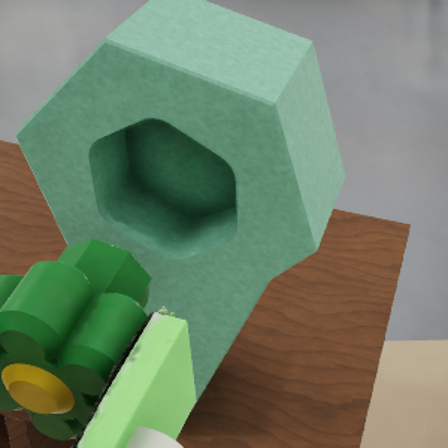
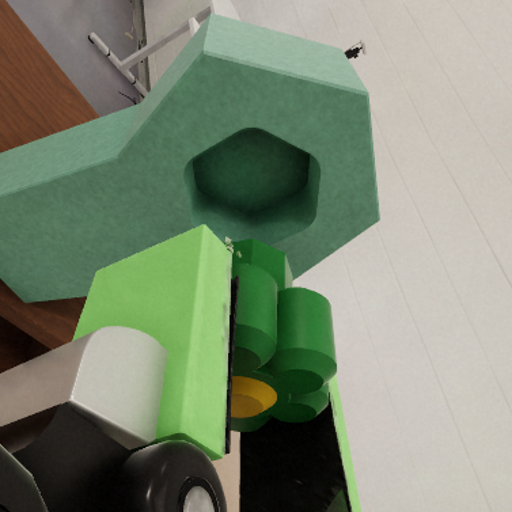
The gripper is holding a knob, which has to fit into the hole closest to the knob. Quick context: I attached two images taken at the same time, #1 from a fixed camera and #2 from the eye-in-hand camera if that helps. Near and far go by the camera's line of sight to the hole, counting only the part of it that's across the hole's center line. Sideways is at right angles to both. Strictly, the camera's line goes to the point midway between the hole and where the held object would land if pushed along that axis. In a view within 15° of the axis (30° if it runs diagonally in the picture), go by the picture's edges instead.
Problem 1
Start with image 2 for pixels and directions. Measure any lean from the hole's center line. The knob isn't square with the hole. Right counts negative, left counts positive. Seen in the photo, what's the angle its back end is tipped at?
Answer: 5°

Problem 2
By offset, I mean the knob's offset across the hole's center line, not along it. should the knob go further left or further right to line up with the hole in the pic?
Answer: further right

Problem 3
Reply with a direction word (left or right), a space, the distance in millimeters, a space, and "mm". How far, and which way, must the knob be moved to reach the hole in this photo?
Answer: right 1.9 mm

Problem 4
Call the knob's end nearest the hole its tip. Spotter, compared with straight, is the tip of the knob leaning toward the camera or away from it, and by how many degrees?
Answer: Toward the camera, 3°
